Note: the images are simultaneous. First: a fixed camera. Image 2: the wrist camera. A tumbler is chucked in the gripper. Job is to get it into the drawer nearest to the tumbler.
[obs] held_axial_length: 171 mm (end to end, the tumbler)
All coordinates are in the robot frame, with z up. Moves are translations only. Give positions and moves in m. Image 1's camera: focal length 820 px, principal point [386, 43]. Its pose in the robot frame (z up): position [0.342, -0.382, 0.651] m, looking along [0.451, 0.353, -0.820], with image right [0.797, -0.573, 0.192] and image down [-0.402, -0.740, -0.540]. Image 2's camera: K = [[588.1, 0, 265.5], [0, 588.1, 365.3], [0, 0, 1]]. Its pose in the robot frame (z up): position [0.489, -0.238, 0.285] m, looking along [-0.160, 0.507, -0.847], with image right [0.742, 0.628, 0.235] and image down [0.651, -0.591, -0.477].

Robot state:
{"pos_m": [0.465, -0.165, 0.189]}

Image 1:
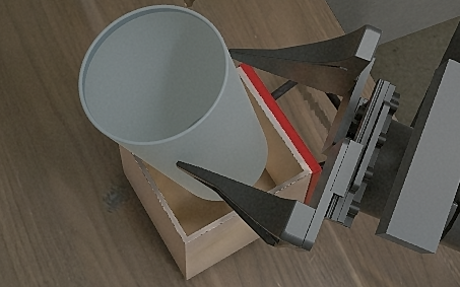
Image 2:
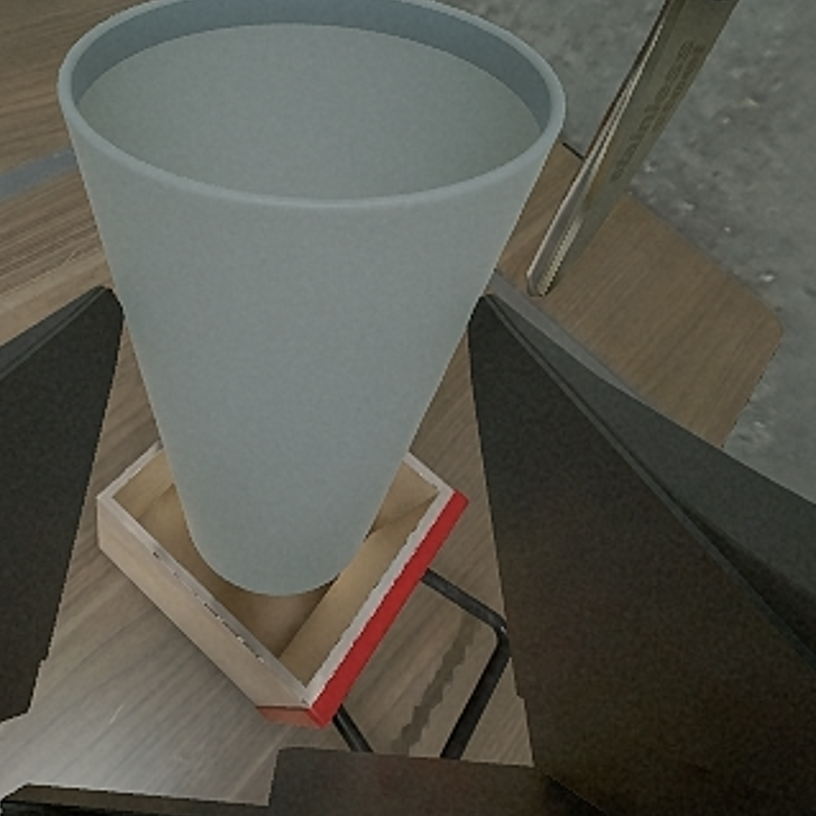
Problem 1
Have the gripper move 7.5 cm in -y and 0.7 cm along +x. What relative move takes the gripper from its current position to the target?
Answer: [0.007, -0.075, 0.000]
